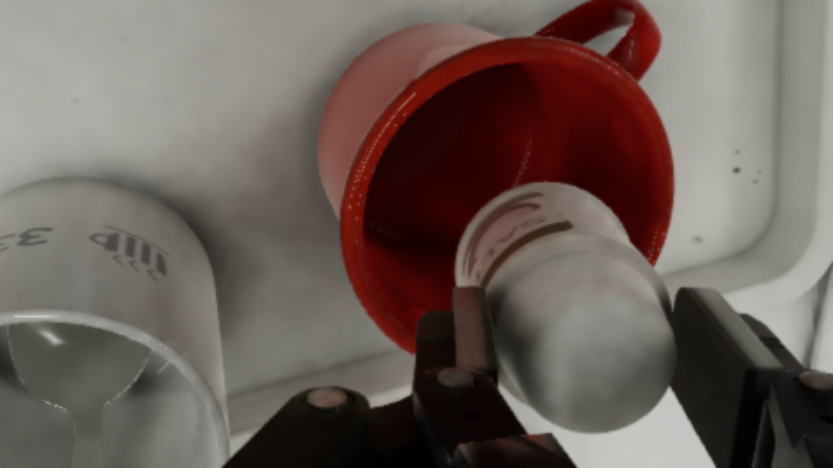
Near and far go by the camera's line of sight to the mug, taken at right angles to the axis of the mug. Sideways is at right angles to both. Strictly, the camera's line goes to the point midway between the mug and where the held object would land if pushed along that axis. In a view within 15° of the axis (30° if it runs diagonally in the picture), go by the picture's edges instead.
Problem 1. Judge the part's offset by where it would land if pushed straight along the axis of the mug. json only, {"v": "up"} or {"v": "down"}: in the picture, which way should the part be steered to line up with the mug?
{"v": "up"}
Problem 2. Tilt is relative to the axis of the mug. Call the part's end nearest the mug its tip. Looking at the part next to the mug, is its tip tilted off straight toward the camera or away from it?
Its tip is tilted off away from the camera.
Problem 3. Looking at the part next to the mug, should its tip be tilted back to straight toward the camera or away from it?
Its tip should be tilted back toward the camera.
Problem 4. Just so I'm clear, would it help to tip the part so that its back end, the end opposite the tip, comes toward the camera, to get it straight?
No
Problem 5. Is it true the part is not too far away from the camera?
No
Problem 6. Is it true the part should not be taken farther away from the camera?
Yes
